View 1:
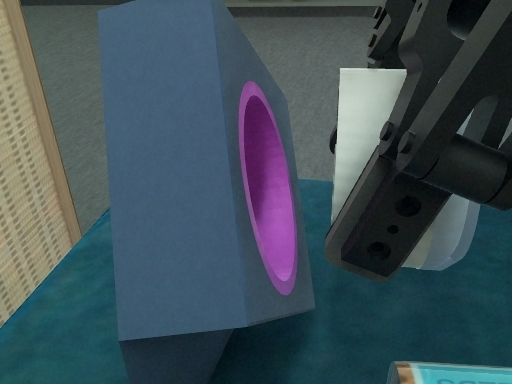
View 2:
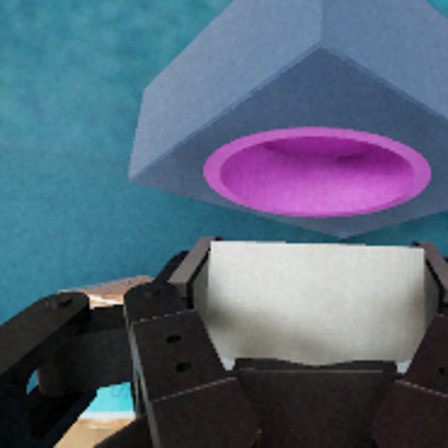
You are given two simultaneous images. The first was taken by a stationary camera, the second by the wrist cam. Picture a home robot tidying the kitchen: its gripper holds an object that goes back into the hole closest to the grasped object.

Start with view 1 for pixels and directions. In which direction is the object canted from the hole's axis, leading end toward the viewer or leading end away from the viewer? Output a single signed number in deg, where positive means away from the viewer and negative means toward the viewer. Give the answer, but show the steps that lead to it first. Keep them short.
If it were straight, the object would be seen about 85° from end-on
It's seen about 90° from end-on
Its back end leans 90 - 85 = 5° away from the viewer, so its leading end points toward the viewer
Answer: -5
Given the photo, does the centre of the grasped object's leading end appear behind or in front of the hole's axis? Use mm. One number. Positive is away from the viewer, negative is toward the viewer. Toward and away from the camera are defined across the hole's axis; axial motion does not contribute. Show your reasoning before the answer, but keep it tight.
View 1: leading end at (334, 165), hole at (272, 187)
View 2: leading end at (318, 245), hole at (317, 182)
Let g be the gap along the axis, d the offset away from view 1's camera, and s the offset downward in view 1
s ≈ -3.7 mm
In view 1 it looks 22.1 mm out along the axis: 0.98 g + 0.21 d = 22.1
In view 2 it looks 0.4 mm across the axis (right is positive): 0.87 d - 0.48 s = 0.4
Solving: g = 22.9 mm, d = -1.6 mm
Answer: -1.6
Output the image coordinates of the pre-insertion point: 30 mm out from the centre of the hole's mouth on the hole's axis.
(357, 172)
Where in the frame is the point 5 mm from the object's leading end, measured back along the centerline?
(349, 166)
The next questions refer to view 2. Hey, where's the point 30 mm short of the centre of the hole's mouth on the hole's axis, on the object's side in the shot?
(316, 270)
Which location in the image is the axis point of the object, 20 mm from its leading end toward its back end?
(316, 312)
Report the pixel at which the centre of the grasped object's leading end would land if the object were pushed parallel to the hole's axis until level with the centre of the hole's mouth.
(319, 177)
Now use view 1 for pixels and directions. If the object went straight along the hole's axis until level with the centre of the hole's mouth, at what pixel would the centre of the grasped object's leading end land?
(269, 177)
